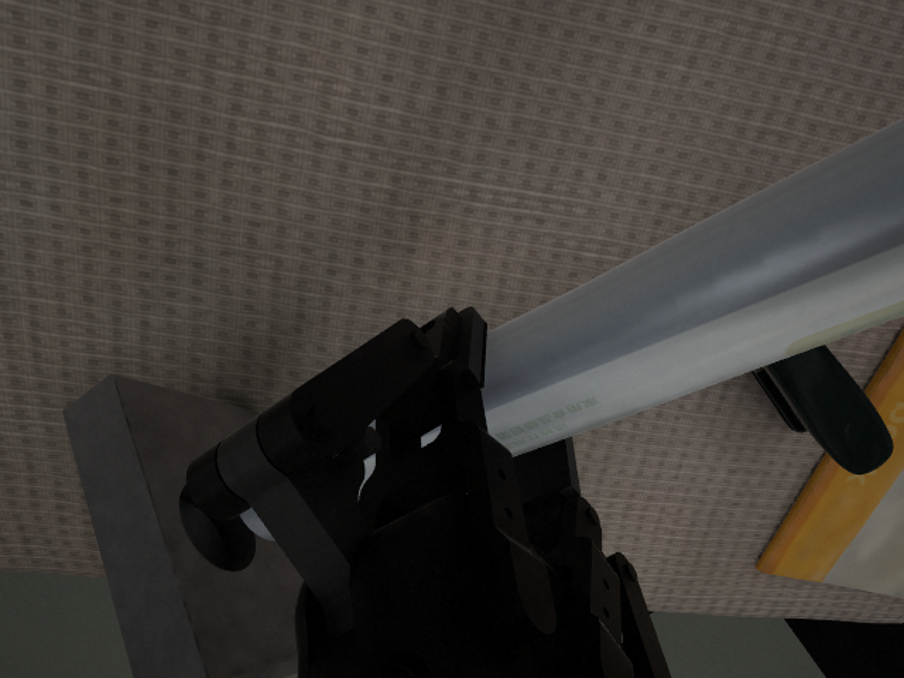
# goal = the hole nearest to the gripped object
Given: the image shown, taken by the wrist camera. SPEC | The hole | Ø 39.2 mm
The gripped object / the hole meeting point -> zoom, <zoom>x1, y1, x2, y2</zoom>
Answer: <zoom>120, 390, 360, 630</zoom>
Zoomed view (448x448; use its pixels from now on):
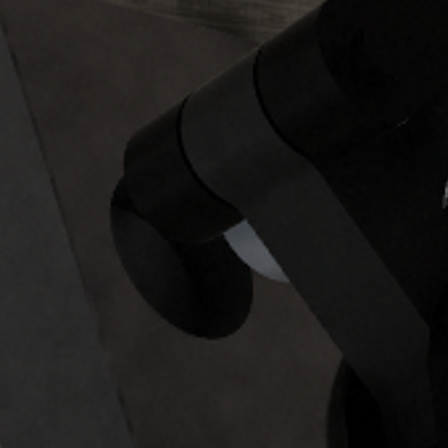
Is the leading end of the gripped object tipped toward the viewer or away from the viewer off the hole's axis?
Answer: away
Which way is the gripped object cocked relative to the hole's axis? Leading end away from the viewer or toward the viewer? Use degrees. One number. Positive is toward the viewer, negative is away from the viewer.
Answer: -24
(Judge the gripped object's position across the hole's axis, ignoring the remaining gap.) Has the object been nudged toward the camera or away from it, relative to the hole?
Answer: Away from it
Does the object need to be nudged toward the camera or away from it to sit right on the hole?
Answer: Toward it
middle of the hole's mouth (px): [185, 249]
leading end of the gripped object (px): [285, 192]
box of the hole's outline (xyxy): [110, 166, 252, 339]
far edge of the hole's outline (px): [229, 219]
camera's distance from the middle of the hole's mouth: 27.4 cm
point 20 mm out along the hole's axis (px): [259, 197]
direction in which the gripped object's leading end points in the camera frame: [-0.75, 0.39, 0.54]
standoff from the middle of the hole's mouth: 17.8 mm
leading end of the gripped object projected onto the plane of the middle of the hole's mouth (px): [221, 236]
